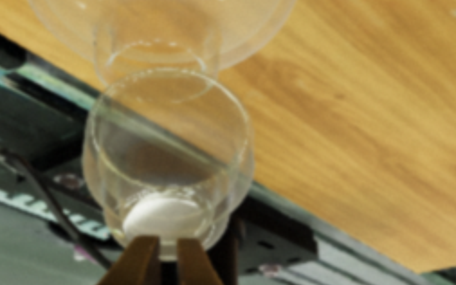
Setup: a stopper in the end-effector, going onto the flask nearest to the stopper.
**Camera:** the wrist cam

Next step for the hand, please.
Swing the stopper's tail end 22 degrees away from the camera, pivoting on its leading end. Move the stopper 4 mm left and 2 mm away from the camera. Then slide it straight on.
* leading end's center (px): (170, 134)
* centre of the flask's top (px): (156, 75)
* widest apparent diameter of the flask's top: 120 px
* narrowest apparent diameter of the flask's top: 66 px
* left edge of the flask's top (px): (95, 72)
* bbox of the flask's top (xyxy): [96, 39, 216, 106]
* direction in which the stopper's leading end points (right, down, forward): [-0.02, -0.69, 0.72]
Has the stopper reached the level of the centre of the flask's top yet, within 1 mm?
no
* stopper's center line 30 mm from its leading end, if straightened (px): (165, 255)
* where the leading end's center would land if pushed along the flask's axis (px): (172, 72)
